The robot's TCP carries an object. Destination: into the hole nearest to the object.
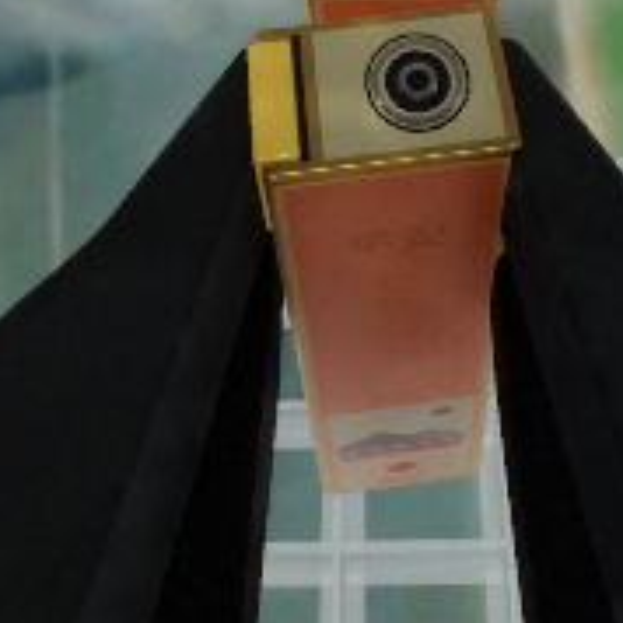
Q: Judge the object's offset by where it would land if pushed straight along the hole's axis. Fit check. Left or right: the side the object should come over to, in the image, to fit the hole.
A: Right
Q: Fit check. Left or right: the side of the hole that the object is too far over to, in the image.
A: Left
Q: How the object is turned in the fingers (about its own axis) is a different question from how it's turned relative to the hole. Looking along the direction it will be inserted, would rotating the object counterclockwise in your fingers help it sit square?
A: No
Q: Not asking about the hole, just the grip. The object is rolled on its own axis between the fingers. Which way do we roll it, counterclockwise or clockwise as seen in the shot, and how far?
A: Clockwise, 7°
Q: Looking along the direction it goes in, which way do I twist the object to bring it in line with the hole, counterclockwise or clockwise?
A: Twist it 7° clockwise.
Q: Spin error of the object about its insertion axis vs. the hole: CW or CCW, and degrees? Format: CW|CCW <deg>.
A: CCW 7
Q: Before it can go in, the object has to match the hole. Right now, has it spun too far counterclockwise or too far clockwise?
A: counterclockwise
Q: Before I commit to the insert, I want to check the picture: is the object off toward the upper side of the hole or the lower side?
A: It's off toward the upper side in the picture.
